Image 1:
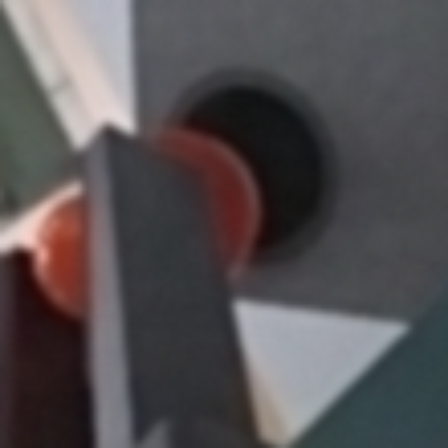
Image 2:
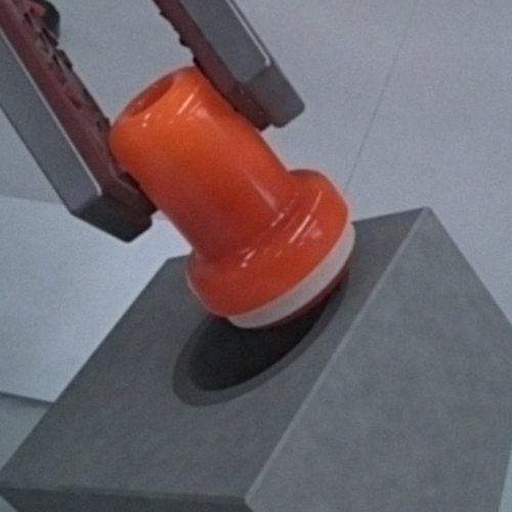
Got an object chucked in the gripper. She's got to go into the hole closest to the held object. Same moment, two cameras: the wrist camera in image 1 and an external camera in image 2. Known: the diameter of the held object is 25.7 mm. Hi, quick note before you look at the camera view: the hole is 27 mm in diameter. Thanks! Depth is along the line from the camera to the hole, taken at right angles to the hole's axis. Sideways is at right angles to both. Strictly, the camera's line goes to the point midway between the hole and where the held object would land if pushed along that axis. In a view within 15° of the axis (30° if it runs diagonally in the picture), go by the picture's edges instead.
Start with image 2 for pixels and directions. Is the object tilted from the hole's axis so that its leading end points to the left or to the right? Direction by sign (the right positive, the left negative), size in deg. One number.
1
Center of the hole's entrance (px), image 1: (246, 167)
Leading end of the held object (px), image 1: (199, 202)
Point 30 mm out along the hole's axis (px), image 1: (152, 214)
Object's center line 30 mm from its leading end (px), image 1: (99, 252)
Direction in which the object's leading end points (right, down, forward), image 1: [0.44, -0.06, 0.90]
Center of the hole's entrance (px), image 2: (258, 324)
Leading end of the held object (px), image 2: (297, 280)
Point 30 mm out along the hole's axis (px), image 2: (136, 177)
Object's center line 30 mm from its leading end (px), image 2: (173, 127)
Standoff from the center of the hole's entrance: 3 mm
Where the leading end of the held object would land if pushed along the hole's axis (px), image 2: (308, 294)
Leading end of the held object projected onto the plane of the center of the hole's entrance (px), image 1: (208, 197)
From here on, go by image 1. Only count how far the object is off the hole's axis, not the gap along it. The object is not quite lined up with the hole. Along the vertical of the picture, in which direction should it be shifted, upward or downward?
Upward
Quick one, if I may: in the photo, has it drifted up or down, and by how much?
Down, 2 mm
